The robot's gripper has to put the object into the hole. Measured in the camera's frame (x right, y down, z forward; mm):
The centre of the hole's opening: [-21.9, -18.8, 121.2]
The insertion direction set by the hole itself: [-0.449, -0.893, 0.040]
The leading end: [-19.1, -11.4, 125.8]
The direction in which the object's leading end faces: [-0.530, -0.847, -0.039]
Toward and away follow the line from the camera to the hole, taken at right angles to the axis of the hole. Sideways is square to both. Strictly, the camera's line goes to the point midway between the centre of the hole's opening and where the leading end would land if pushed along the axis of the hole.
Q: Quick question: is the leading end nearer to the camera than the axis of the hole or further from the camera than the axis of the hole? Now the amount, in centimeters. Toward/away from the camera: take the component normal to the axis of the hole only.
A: 0.5 cm further

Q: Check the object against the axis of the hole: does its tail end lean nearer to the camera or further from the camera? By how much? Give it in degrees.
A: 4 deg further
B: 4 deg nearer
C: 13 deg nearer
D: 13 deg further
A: A

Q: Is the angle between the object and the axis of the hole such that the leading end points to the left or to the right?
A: left
